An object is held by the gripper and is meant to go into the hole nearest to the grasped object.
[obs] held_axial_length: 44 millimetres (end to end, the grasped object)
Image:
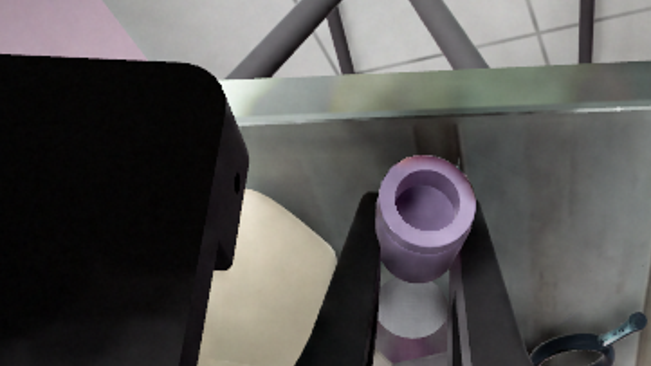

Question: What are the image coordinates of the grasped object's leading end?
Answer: [415, 249]
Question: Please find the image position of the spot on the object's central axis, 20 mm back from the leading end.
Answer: [420, 230]
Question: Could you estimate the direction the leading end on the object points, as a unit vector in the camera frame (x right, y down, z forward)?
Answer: [-0.06, 0.22, 0.97]
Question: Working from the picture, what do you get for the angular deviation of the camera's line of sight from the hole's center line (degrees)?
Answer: 31
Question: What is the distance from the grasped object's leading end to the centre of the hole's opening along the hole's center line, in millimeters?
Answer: 17
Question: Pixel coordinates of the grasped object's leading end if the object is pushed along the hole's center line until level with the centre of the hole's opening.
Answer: [412, 298]
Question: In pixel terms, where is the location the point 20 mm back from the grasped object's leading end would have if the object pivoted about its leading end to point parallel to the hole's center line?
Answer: [421, 180]
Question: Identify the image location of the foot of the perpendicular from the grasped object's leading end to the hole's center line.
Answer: [414, 256]
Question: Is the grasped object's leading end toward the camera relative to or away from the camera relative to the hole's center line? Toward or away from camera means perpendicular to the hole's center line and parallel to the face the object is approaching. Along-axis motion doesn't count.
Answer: away
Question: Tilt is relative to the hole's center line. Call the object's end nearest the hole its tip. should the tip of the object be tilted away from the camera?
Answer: no
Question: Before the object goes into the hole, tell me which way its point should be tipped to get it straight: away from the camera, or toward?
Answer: Toward
